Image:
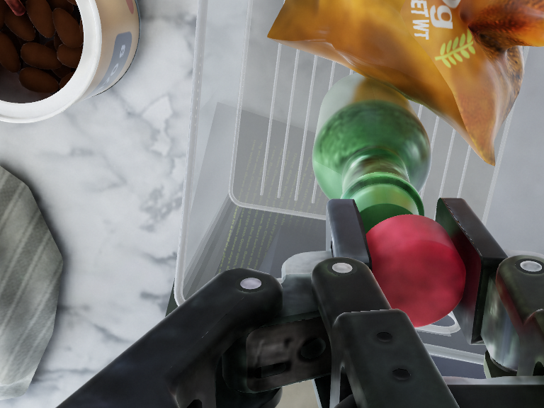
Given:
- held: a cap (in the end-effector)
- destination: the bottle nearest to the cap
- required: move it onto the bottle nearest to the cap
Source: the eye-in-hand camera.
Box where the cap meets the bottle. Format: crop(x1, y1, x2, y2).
crop(340, 170, 510, 340)
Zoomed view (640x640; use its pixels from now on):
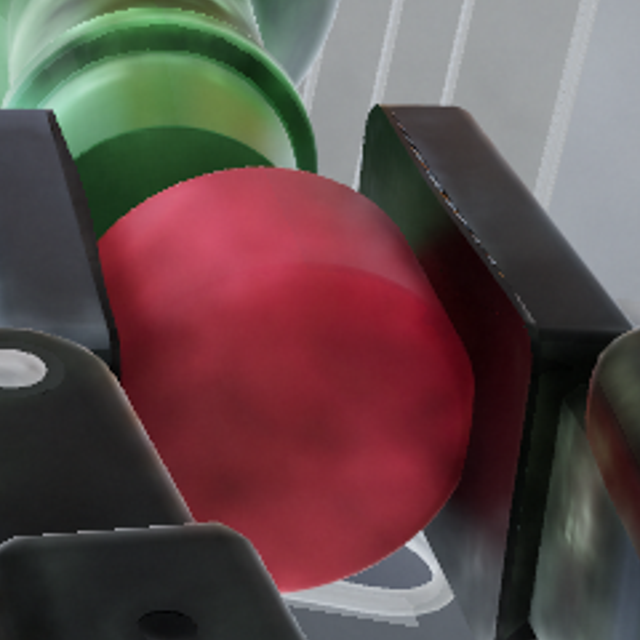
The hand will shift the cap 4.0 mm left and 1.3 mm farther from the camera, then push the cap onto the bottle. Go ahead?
No. Swing the cap's rear end 5 degrees left and 9 degrees closer to the camera, pivoting on its leading end. Then make that move, and push it straight on.
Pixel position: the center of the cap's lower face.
(239, 326)
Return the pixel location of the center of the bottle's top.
(167, 264)
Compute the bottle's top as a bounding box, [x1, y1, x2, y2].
[20, 126, 316, 397]
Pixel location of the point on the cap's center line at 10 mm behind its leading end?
(273, 410)
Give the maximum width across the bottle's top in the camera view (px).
297
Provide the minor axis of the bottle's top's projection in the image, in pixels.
270
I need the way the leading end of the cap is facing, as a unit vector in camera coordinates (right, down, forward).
[-0.02, -0.44, 0.90]
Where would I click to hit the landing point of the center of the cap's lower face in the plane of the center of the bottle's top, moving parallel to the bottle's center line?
(219, 238)
